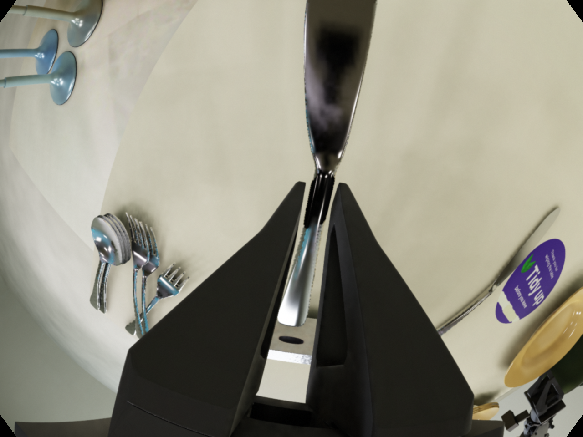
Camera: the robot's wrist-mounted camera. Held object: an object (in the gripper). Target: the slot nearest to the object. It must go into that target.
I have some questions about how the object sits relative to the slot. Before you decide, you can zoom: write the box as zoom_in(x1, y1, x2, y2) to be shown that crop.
zoom_in(240, 270, 340, 370)
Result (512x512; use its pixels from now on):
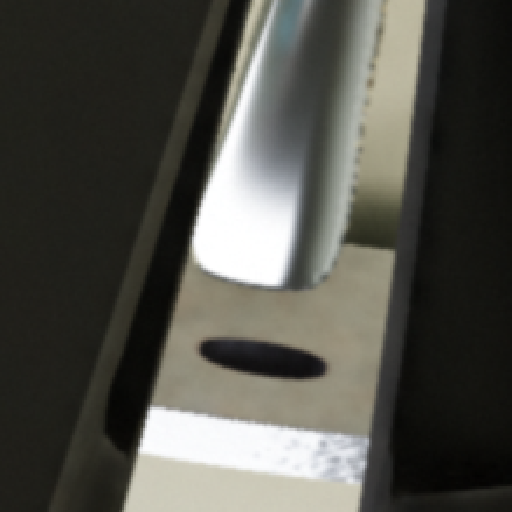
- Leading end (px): (254, 283)
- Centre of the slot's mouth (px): (263, 358)
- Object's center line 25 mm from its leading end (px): (277, 189)
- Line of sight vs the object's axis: 27°
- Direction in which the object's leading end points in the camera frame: [-0.11, 0.78, 0.62]
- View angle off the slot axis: 23°
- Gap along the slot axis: 32.1 mm
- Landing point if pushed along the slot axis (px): (232, 369)
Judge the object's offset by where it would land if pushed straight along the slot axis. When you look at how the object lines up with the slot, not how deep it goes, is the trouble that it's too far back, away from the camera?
No
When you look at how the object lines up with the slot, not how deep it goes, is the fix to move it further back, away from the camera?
Yes
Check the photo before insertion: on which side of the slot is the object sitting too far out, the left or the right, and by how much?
The left, 4.0 mm
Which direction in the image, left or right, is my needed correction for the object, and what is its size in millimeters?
Right, 4.0 mm
